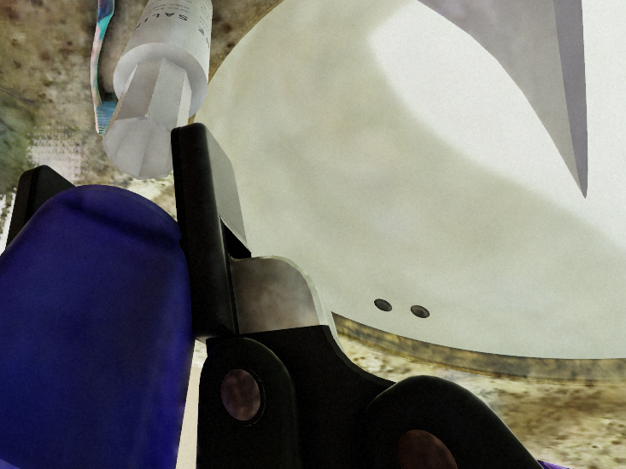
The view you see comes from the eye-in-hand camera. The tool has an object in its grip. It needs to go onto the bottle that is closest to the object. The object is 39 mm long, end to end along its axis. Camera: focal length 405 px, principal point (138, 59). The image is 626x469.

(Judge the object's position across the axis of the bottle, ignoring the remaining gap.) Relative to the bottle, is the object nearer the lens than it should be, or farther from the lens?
Nearer
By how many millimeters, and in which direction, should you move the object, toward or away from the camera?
7 mm away from the camera
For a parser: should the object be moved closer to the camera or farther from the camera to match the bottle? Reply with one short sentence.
It should be moved farther from the camera.
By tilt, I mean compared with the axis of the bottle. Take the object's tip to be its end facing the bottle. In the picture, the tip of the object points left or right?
right
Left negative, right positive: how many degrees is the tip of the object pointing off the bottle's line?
7°
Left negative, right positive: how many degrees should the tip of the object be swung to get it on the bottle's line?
-7°
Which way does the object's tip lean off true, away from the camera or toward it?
Away
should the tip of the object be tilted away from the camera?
no
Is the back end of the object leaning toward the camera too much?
Yes
